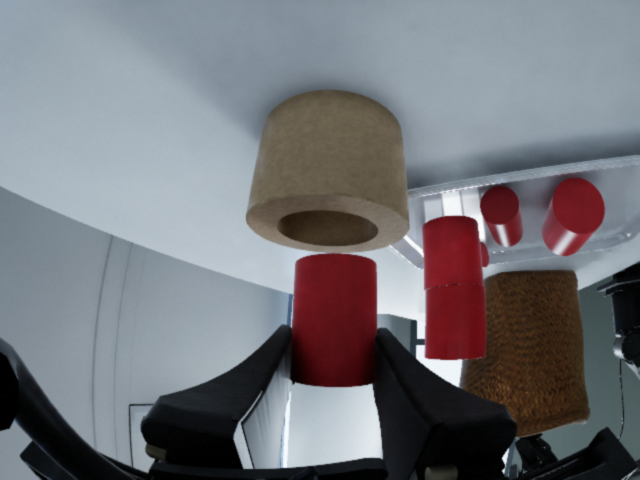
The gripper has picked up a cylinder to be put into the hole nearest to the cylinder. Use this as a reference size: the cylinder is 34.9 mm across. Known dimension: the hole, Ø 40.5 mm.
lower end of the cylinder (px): (335, 264)
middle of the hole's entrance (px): (327, 231)
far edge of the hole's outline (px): (327, 246)
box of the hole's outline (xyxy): [276, 210, 378, 246]
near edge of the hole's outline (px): (327, 210)
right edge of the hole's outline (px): (377, 233)
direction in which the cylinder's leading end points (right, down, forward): [0.03, -0.94, 0.33]
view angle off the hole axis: 70°
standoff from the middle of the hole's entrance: 10 mm
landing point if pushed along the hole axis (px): (337, 241)
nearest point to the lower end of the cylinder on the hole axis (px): (325, 256)
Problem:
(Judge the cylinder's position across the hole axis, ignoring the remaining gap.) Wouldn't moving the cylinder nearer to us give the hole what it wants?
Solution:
Yes
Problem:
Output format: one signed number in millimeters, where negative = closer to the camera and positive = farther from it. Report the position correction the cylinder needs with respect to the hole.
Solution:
-13
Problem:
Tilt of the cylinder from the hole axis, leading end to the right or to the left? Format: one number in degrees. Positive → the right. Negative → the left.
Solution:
-2
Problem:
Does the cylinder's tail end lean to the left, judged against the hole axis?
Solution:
no
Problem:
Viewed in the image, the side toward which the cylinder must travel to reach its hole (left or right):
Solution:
Left
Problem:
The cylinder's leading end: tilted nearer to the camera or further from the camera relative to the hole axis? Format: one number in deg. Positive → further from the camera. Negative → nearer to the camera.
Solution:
+1
